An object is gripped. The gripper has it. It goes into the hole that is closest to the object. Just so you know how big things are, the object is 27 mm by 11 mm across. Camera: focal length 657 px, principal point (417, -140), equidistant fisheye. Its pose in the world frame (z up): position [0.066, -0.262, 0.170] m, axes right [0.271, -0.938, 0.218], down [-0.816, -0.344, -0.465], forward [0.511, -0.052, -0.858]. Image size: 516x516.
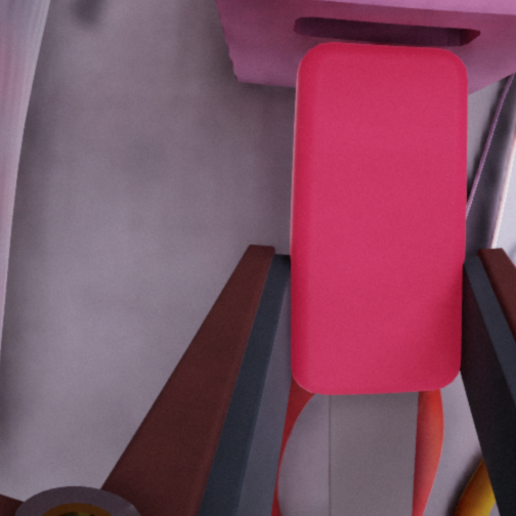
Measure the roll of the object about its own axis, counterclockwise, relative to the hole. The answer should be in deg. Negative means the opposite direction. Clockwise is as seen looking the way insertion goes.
-1
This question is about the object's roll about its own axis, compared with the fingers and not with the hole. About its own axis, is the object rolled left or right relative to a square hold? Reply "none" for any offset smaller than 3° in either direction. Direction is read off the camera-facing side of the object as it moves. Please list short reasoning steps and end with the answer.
Across its leading end, its midline runs from (308, 42) to (454, 50)
Square in the fingers, that would run from (308, 43) to (456, 49)
So it's rolled about 9° right
So: Right
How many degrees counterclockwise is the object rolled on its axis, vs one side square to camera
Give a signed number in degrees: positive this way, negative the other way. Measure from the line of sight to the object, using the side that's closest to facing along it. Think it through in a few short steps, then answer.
Across its leading end, its midline runs from (308, 42) to (454, 50)
Square to the camera, that would run from (308, 43) to (457, 49)
So it's rolled about 11° clockwise
So: -11
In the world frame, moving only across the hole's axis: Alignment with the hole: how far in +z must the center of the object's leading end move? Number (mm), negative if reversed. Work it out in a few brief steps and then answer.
Move right ≈ 0.4 mm, along [0.26, -0.95, 0.16]
Move away from the camera ≈ -2.3 mm, along [0.04, -0.16, -0.99]
z: 0.4 × 0.16 + -2.3 × -0.99 = 2.3 mm
So: 2.3
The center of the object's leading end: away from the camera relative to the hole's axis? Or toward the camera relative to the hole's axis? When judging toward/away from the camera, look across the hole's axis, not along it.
Away
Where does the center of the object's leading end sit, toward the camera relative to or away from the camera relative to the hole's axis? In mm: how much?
Away, 2.3 mm
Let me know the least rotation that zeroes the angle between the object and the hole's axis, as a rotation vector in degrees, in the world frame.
[-2, 6, -1]
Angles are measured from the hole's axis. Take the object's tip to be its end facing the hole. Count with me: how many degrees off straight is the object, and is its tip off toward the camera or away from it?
6 degrees, toward the camera.
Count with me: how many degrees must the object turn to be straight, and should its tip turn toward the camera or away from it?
6 degrees, away from the camera.
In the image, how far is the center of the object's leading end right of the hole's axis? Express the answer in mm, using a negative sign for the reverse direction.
-0.4
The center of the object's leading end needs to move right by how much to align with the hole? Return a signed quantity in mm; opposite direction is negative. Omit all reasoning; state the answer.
0.4
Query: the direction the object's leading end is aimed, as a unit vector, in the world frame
[0.95, 0.28, 0.11]
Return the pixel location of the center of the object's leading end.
(383, 47)
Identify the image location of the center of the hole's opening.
(386, 33)
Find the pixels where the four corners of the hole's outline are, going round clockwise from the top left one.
(296, 15), (486, 29), (462, 47), (292, 34)
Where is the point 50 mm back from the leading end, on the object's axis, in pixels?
(375, 344)
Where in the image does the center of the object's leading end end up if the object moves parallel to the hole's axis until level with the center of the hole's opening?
(383, 36)
